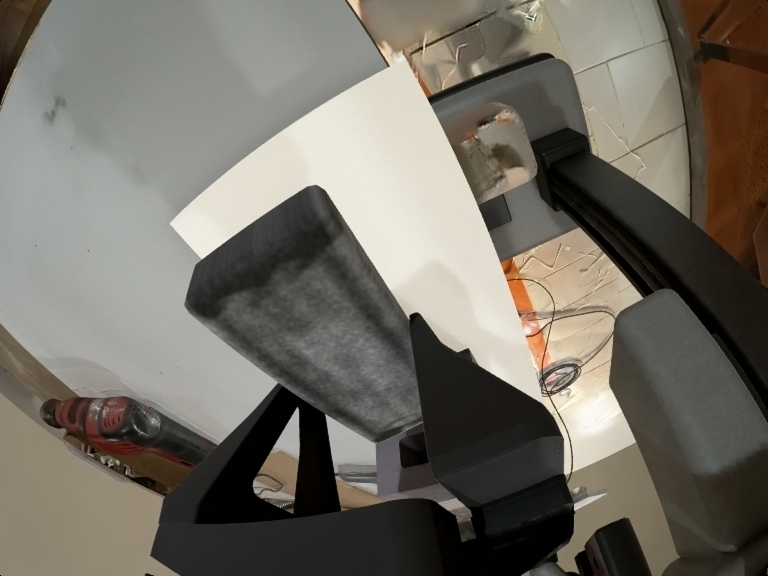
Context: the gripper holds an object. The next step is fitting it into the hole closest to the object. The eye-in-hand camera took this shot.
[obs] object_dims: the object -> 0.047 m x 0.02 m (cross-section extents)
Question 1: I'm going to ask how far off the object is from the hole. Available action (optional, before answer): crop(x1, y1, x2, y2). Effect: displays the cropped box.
crop(140, 140, 550, 550)
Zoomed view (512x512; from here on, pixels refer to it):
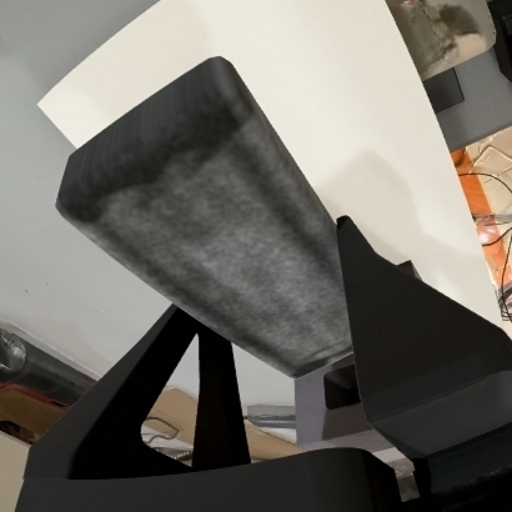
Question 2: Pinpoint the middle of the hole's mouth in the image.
(369, 379)
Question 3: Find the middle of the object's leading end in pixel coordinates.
(337, 338)
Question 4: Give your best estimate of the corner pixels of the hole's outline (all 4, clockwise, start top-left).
(322, 373), (413, 344), (421, 384), (326, 411)
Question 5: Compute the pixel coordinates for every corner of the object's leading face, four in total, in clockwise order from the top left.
(283, 342), (378, 293), (397, 331), (295, 381)
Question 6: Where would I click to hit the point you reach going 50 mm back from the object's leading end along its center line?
(280, 283)
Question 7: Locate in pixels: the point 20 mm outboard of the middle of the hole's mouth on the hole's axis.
(352, 365)
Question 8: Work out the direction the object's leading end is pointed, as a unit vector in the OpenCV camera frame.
[0.41, 0.62, 0.66]
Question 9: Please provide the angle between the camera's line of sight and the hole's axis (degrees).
30 deg
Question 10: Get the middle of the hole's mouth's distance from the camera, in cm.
20.1 cm
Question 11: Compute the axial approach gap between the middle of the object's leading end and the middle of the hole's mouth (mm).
39 mm
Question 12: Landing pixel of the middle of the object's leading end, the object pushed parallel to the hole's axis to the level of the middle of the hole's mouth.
(374, 370)
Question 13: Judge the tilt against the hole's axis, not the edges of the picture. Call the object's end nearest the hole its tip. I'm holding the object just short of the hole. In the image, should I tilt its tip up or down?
Down
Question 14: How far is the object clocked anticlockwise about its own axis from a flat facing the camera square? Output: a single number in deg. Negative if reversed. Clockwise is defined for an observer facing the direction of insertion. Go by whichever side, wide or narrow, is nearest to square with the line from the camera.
-22
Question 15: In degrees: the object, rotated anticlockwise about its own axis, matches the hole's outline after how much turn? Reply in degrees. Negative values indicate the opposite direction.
-12
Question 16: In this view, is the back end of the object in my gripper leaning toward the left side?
No
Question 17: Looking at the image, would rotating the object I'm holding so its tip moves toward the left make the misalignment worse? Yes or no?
Yes
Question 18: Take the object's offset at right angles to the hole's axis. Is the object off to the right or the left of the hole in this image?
The right
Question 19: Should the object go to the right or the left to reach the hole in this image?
The left
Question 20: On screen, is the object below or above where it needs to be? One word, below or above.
above
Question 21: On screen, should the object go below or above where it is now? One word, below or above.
below
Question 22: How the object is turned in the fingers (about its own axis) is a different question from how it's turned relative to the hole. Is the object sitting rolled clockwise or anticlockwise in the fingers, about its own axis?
Anticlockwise
